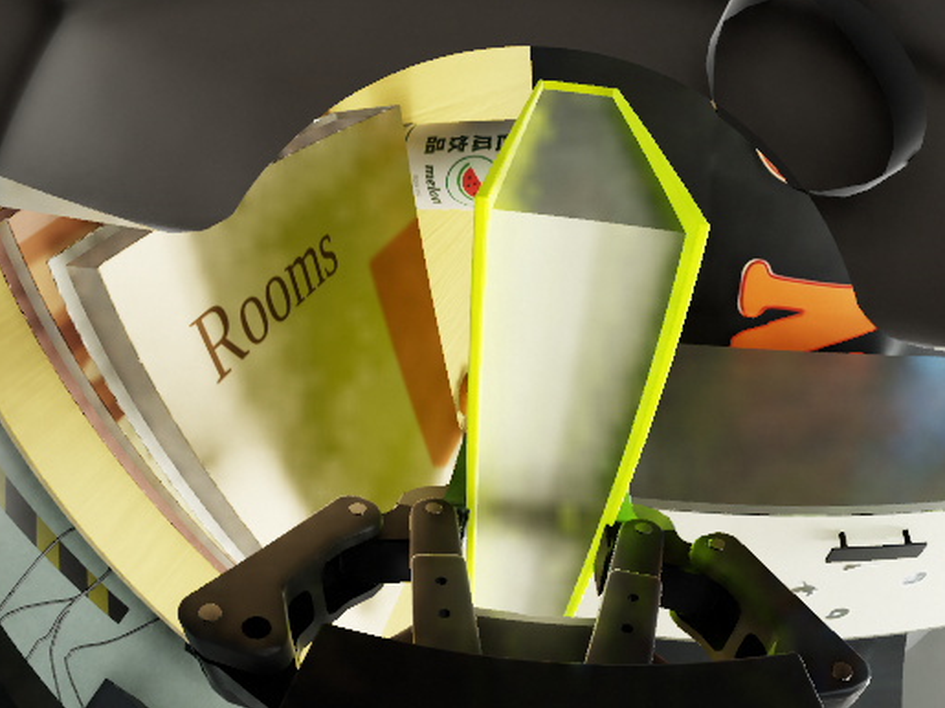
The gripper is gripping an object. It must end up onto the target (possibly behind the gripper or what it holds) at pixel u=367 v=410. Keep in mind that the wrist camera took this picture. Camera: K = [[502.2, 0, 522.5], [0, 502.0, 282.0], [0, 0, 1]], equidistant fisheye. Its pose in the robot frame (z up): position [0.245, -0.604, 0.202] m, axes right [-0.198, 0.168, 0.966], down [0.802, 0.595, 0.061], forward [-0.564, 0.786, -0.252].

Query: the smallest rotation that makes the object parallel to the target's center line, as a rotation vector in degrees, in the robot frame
[12, 5, 0]
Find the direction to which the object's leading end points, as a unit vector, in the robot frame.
[0.08, -0.21, -0.97]
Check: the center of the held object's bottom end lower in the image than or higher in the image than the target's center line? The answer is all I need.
Higher
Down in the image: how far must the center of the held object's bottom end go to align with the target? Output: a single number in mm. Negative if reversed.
19
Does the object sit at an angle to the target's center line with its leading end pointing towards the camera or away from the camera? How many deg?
13° towards
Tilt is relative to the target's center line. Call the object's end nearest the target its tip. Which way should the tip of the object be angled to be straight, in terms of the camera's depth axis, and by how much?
Away from the camera, 13°
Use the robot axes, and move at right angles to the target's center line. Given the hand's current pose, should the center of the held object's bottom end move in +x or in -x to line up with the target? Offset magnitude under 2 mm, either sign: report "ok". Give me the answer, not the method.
+x
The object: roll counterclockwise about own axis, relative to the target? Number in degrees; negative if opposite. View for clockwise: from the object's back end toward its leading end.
-1
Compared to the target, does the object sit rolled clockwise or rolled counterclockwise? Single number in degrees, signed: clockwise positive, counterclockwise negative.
1
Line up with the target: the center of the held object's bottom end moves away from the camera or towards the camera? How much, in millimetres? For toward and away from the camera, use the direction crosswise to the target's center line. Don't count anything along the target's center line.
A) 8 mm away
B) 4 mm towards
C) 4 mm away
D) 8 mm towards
D
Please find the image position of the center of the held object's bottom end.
x=499, y=389
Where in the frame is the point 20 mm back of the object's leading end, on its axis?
x=545, y=395
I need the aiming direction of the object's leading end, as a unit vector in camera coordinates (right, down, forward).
[-0.99, -0.12, 0.04]
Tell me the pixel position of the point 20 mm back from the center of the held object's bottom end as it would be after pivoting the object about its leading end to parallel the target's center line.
x=544, y=394
